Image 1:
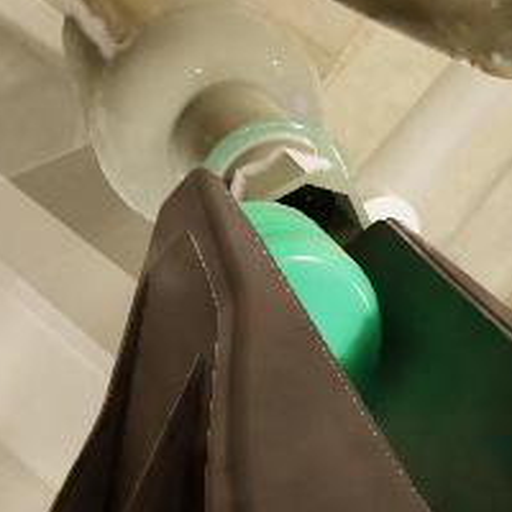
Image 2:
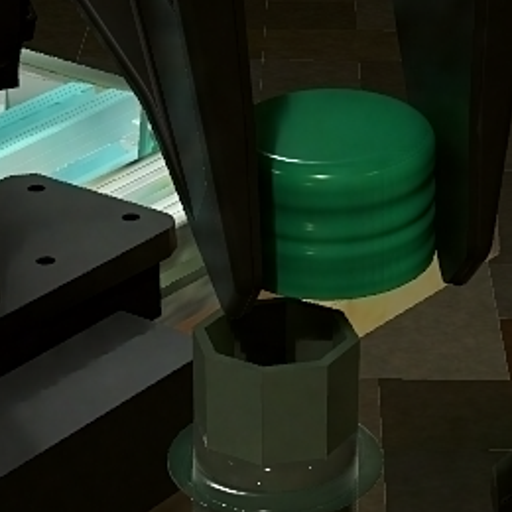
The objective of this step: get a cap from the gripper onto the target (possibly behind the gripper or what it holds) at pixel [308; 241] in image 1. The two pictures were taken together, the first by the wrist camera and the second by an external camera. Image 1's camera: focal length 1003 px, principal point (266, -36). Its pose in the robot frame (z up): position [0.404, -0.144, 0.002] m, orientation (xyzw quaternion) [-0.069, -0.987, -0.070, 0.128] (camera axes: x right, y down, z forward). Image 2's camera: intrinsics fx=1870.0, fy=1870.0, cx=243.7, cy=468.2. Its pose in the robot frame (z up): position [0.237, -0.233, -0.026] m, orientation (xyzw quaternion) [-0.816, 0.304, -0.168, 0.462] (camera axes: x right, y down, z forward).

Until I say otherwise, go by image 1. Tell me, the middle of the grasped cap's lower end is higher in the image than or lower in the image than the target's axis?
lower
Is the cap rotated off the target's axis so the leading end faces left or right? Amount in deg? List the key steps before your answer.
Leading end at (249, 294)
10 mm back along its center line: (273, 326)
If it were straight, that would be at (268, 329)
The difference has a component of 4.2 px right
At about 7.84 px/mm, that's 4.2 / 7.84 = 0.5 mm
Its back end leans asin(0.5 / 10) = 3° that way, so its leading end points left
Final answer: left, 3 degrees
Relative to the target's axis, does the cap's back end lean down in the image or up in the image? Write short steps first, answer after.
Leading end at (249, 294)
10 mm back along its center line: (273, 326)
If it were straight, that would be at (268, 329)
The difference has a component of 2.2 px up in the image
At about 7.64 px/mm, that's 2.2 / 7.64 = 0.3 mm
Its back end leans asin(0.3 / 10) = 2° that way, so its leading end points down in the image
Final answer: up
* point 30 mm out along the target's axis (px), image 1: (388, 343)
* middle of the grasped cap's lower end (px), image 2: (329, 251)
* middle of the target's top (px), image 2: (276, 333)
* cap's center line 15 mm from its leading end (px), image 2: (328, 137)
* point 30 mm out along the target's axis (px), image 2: (276, 93)
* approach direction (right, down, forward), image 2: [0.01, 0.86, 0.52]
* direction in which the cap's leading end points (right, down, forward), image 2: [0.04, 0.83, 0.56]
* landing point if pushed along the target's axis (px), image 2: (328, 300)
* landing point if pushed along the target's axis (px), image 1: (237, 273)
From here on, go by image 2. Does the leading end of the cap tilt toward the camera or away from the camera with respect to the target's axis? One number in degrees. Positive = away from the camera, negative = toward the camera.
3
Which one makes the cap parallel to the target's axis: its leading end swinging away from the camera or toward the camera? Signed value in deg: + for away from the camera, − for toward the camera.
-3
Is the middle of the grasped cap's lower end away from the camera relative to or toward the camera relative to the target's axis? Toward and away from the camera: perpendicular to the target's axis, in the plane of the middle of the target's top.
away
